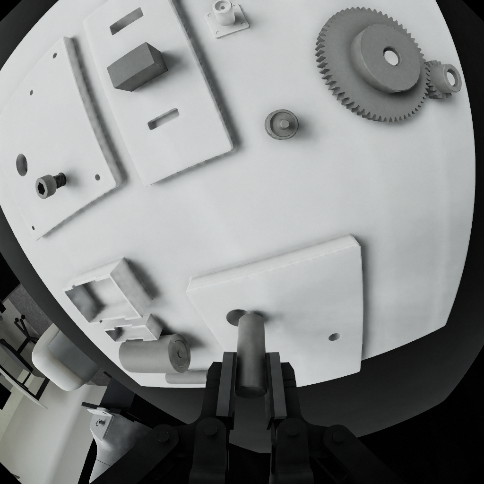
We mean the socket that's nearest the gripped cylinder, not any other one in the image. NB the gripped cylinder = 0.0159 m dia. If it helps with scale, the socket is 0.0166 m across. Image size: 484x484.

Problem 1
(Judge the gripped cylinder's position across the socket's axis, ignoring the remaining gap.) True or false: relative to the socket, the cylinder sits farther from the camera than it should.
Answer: False
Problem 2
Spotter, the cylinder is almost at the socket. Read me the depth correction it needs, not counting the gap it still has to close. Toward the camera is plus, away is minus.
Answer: -2 mm
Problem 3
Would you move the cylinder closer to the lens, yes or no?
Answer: No
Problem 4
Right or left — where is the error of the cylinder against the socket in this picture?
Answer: Right
